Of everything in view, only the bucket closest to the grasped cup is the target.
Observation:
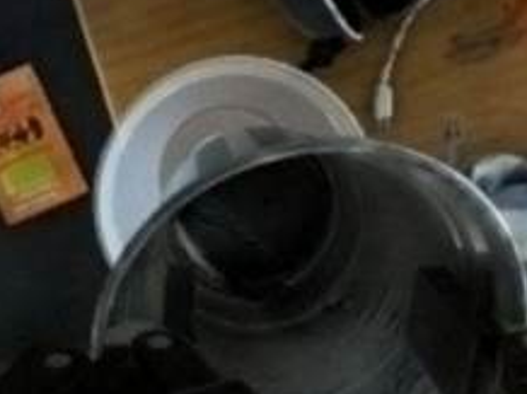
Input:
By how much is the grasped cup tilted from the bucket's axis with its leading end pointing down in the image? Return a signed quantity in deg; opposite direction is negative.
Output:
-8

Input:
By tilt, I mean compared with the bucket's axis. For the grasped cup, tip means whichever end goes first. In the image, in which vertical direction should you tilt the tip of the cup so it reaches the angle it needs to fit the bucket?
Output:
Down

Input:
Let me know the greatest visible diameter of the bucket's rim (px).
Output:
273

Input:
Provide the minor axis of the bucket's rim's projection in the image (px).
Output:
265

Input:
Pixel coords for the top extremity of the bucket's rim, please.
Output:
x=237, y=63

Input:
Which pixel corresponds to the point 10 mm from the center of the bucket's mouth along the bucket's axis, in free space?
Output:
x=235, y=211

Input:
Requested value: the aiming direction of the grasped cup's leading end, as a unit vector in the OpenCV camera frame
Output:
[-0.01, -0.42, 0.91]

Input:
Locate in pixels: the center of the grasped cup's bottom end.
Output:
x=249, y=207

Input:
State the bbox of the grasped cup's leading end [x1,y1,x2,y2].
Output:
[170, 126, 329, 280]

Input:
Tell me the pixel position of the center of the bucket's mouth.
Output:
x=234, y=208

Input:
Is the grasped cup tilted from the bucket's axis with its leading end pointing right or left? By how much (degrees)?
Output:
3° left

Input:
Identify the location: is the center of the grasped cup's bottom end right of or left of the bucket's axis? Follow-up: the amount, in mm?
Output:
5.9 mm right
